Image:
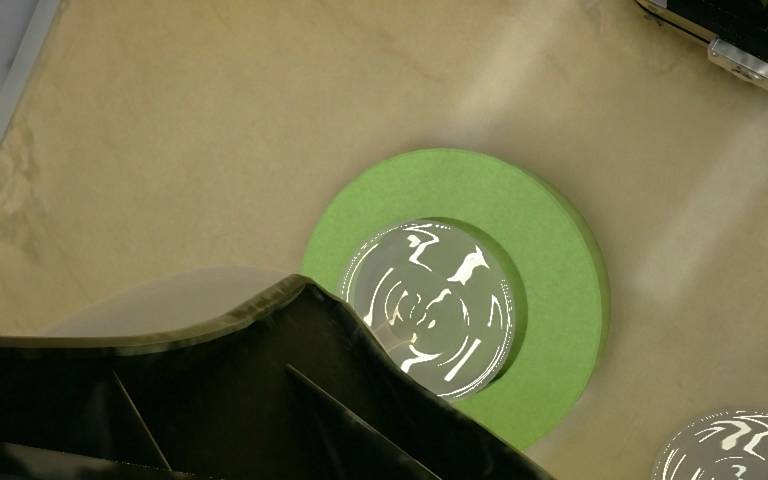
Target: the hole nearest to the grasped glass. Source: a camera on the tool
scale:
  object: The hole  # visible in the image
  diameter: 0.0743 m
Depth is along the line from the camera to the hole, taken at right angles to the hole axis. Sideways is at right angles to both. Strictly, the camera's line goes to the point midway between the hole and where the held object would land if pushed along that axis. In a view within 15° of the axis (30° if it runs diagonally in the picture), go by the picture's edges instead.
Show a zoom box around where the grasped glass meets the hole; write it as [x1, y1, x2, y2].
[240, 80, 610, 450]
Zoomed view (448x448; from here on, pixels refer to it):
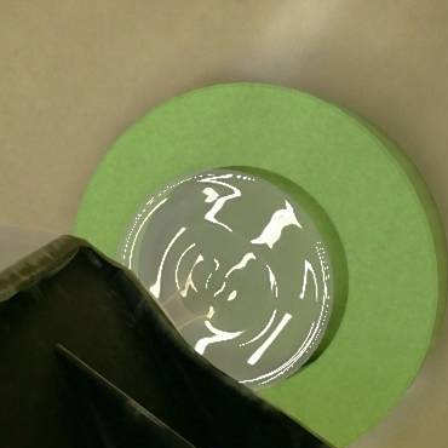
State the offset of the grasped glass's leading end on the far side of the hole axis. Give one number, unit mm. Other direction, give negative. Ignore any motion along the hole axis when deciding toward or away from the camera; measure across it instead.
0
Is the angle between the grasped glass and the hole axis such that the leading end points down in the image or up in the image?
Up
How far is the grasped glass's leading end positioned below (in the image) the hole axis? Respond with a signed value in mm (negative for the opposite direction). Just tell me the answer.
-1
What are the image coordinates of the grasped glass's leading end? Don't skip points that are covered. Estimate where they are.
x=221, y=281
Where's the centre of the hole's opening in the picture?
x=238, y=276
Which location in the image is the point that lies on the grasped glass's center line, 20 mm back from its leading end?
x=201, y=295
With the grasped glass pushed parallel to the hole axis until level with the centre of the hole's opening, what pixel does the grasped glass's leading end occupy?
x=238, y=274
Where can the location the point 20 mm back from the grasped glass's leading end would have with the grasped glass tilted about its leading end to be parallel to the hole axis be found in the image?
x=198, y=290
